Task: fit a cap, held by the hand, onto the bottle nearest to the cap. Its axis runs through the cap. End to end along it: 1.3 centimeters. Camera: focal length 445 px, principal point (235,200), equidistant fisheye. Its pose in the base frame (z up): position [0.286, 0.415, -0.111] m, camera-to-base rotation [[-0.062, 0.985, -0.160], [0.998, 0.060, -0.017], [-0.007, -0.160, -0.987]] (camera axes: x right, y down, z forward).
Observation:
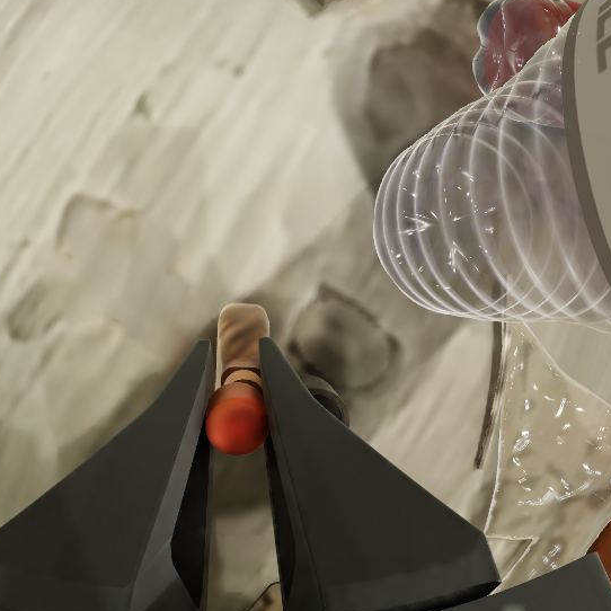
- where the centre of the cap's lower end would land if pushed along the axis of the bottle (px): (236,408)
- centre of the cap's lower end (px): (236,408)
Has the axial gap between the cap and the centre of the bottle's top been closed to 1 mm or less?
yes
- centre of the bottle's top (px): (243,399)
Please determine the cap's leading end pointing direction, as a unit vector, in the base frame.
[0.00, -0.01, -1.00]
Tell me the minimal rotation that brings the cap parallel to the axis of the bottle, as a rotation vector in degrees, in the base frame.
[1, 0, 0]
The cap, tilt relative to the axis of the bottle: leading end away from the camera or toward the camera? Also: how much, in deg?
away, 0.2°
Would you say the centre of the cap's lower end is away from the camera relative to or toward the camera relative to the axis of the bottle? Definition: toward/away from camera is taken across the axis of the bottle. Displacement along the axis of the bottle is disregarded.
away
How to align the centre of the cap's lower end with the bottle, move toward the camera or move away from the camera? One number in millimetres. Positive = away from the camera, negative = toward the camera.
-2
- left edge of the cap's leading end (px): (207,408)
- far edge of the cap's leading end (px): (237,435)
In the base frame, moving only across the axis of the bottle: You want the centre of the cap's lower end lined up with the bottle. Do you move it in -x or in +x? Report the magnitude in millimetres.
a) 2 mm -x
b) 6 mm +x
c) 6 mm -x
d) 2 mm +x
a
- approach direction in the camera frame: [0.01, 0.16, 0.99]
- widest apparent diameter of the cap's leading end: 59 px
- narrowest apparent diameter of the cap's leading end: 54 px
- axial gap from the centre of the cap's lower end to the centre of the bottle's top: 0 mm
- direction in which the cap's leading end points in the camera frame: [0.00, 0.16, 0.99]
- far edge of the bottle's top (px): (244,419)
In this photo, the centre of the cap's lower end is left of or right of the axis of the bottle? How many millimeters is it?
left, 2 mm
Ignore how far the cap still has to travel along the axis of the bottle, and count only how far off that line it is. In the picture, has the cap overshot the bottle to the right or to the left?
It has overshot to the left.
